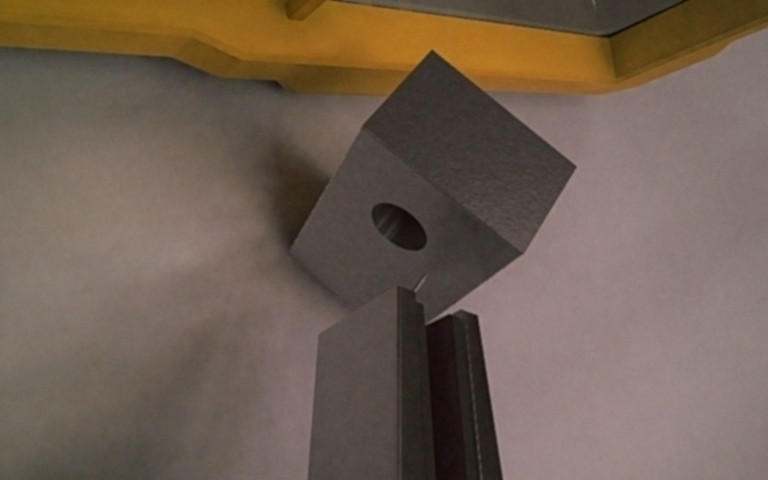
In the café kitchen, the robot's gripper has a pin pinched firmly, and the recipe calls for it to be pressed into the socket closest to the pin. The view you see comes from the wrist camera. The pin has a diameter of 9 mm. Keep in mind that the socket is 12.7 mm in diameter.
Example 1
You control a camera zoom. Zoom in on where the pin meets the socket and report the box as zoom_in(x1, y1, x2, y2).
zoom_in(340, 180, 550, 390)
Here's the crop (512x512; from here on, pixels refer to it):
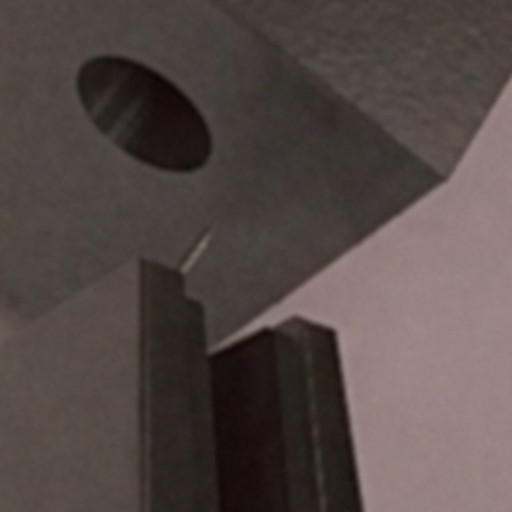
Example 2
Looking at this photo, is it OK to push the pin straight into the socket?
No. Swing the pin's tail end 4 degrees closer to the camera, pivoting on its leading end. Move the pin 9.9 mm left and 5.9 mm closer to the camera. Then guide it straight in.
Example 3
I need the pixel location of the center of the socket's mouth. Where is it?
(143, 115)
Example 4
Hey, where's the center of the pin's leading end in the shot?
(216, 222)
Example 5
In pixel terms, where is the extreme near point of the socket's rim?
(167, 77)
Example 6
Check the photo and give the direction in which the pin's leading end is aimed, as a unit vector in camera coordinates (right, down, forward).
[0.55, -0.70, 0.45]
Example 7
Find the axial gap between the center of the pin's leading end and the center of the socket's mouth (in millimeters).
0.4
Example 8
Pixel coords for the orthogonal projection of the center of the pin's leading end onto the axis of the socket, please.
(140, 119)
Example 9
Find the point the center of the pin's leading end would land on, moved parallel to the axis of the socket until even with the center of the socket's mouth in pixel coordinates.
(218, 218)
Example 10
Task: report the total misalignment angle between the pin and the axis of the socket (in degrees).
4
